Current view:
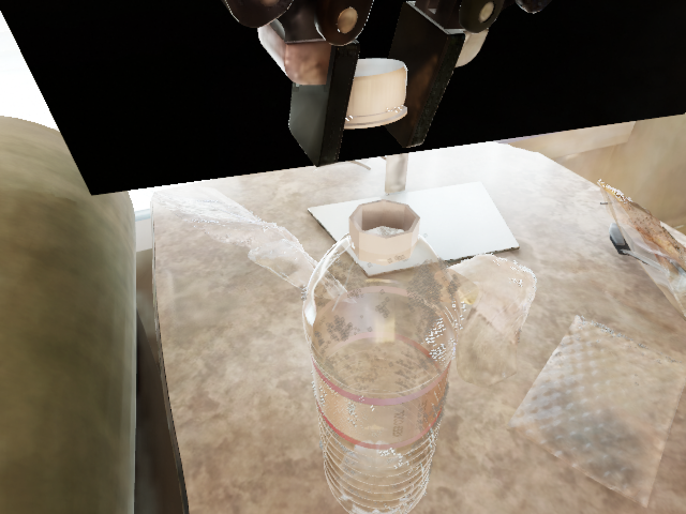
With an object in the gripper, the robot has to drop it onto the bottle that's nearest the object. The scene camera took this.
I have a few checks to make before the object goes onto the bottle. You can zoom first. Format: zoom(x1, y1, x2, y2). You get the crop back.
zoom(240, 30, 480, 270)
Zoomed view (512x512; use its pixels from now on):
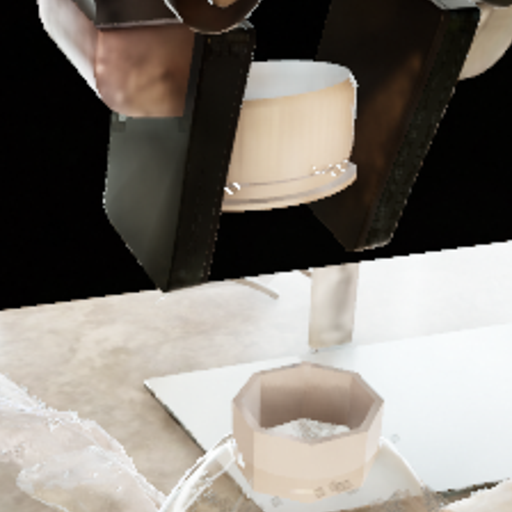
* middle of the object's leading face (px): (255, 180)
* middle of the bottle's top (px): (308, 400)
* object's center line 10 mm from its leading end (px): (252, 109)
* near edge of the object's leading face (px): (251, 212)
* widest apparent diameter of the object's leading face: 202 px
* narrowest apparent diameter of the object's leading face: 58 px
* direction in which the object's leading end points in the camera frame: [0.07, 0.82, 0.57]
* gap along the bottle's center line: 32.5 mm
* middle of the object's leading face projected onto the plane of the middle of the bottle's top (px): (254, 367)
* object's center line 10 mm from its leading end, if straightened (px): (255, 111)
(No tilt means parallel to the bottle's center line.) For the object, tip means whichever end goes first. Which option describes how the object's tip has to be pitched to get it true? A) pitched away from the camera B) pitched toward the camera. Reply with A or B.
A
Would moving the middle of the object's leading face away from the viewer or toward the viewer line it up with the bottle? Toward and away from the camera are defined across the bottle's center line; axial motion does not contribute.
toward
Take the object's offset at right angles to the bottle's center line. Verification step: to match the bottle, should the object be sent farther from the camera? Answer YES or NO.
NO
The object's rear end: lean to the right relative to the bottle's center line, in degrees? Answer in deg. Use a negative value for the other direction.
-3
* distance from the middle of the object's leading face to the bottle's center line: 13.7 mm
